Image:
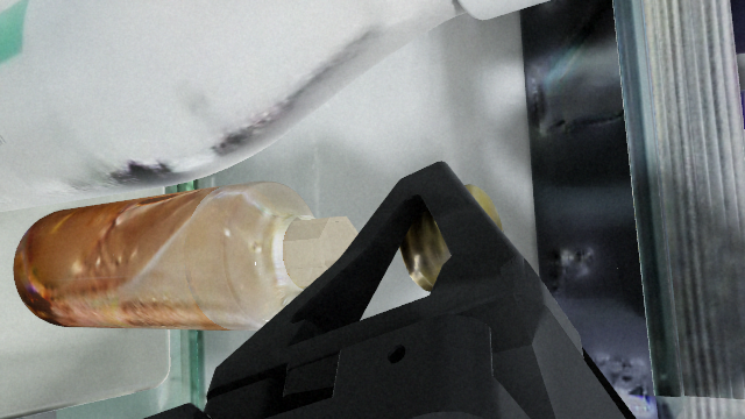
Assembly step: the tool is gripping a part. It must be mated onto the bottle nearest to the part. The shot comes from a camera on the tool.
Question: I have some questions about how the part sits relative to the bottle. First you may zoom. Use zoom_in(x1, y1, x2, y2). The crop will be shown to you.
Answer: zoom_in(310, 140, 500, 330)
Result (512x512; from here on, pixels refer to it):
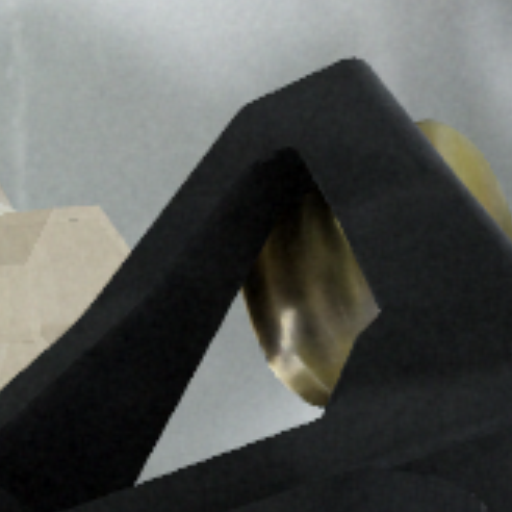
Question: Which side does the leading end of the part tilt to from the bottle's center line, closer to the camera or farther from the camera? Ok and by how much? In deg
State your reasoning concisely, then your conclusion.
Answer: If it were straight, the part would be seen about 61° from end-on
It's seen about 60° from end-on
Its back end leans 61 - 60 = 1° closer to the camera, so its leading end points farther from the camera
Answer: Farther, 1°
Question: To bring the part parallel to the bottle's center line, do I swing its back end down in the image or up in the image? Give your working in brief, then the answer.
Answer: Leading end at [308, 279]
10 mm back along its center line: [395, 259]
If it were straight, that would be at [397, 272]
The difference has a component of 13.2 px up in the image
At about 10.26 px/mm, that's 13.2 / 10.26 = 1.3 mm
Its back end leans asin(1.3 / 10) = 7° that way, so its leading end points down in the image
Answer: Down
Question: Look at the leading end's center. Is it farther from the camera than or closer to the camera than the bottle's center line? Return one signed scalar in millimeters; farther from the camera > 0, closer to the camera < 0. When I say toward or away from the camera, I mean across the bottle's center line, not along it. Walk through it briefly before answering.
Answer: Leading end at [308, 279], bottle at [85, 294]
Gap along the axis ≈ 27.8 mm
Pushed straight on, it lands at [88, 295]
Its miss has a component of 3.2 px farther from the camera
Scale that way ≈ 5.47 px/mm
Offset = 3.2 / 5.47 = 0.6 mm
Answer: 0.6
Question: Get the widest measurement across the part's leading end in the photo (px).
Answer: 260 px
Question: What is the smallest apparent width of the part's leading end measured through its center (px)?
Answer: 130 px
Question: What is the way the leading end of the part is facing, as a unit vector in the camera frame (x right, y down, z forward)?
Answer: [-0.80, 0.22, 0.55]
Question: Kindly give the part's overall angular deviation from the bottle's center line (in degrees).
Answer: 7°
